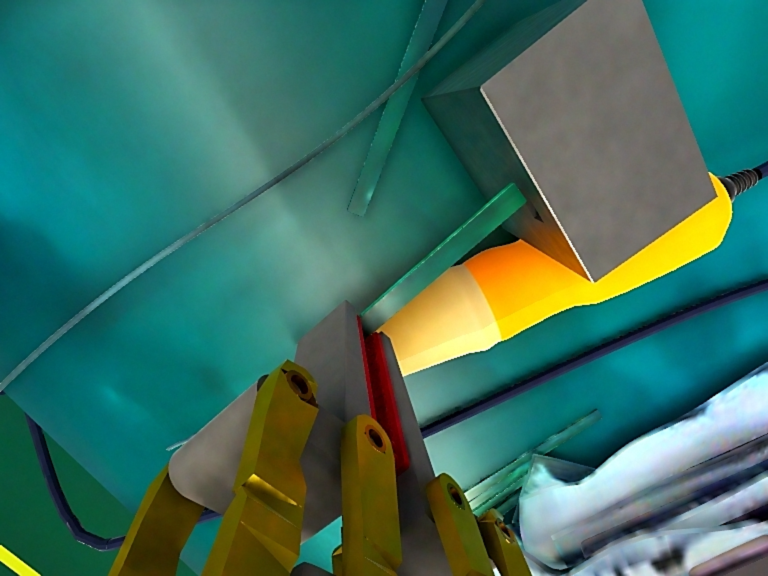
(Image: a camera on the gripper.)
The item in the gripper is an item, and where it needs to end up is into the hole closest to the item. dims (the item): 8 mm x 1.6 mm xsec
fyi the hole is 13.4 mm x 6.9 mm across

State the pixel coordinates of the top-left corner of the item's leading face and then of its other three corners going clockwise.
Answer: (511, 181), (514, 182), (527, 201), (525, 199)

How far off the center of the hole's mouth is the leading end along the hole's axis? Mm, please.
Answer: 2 mm

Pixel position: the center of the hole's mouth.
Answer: (529, 204)

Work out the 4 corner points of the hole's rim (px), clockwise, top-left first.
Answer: (515, 186), (524, 190), (544, 222), (534, 218)

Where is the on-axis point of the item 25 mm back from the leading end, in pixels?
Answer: (457, 245)

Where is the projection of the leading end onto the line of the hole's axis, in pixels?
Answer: (524, 208)

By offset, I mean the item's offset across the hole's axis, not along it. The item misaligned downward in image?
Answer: No

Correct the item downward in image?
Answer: Yes

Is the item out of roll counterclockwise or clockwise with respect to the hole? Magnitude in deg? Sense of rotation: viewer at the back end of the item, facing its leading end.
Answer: 4.8° clockwise

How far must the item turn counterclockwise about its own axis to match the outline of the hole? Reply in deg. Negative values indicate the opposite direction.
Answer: 4.8

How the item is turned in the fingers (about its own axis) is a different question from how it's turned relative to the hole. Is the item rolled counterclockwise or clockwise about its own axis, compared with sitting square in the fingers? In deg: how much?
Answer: 0.5° clockwise

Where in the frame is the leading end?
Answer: (519, 191)

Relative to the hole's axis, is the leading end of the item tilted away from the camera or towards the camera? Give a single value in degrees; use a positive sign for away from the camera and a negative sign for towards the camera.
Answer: -4.4

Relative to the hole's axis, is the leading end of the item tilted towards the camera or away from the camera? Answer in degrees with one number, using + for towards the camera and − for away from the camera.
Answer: 4.4

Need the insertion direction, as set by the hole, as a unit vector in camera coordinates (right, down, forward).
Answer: [0.79, -0.60, -0.13]

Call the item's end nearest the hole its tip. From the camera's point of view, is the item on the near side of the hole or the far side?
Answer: The near side.

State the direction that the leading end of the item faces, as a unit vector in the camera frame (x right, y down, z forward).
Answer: [0.74, -0.65, -0.20]
